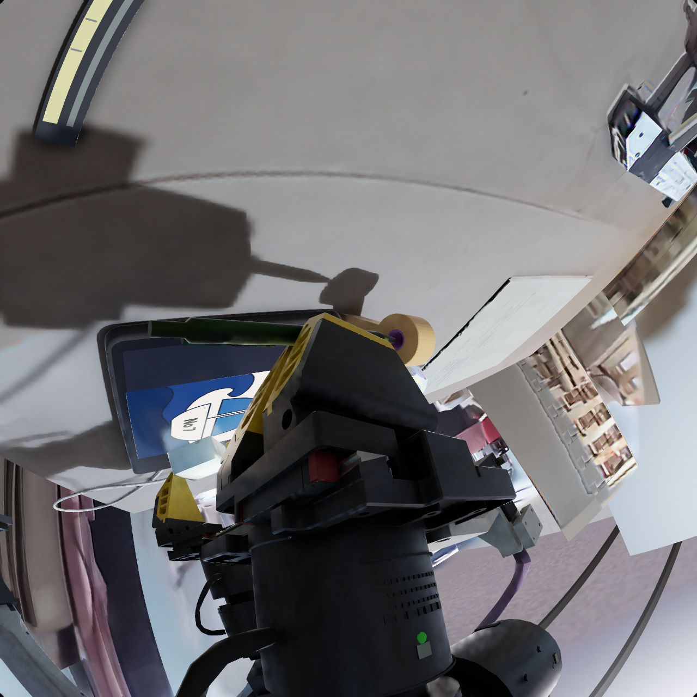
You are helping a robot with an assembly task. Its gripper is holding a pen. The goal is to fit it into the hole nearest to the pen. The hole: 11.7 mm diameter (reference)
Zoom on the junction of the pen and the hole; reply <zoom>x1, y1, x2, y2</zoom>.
<zoom>330, 300, 430, 400</zoom>
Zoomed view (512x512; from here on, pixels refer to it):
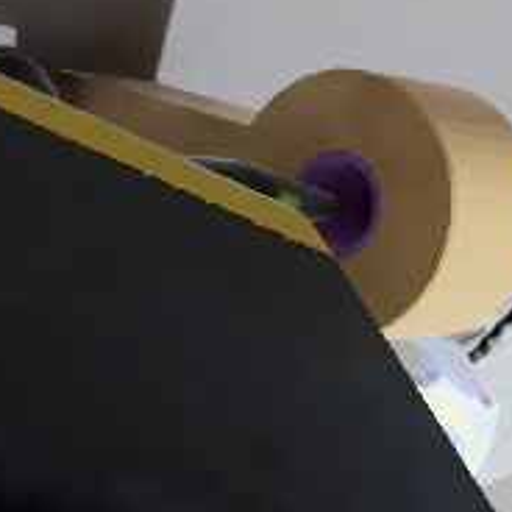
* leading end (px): (331, 206)
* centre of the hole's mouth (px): (334, 204)
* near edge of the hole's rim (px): (373, 207)
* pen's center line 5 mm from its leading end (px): (308, 205)
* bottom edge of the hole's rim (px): (331, 251)
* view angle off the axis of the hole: 34°
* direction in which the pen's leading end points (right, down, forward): [0.67, 0.01, 0.74]
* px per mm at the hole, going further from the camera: 6.5
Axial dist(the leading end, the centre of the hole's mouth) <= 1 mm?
no
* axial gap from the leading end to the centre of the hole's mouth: 0.61 cm
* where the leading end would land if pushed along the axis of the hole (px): (358, 207)
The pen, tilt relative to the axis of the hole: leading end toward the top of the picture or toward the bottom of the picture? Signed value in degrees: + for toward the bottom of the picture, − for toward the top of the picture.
0
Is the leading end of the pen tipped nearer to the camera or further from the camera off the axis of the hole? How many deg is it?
nearer, 1°
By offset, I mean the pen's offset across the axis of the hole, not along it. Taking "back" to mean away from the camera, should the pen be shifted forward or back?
back
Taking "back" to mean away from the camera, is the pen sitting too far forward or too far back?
too far forward
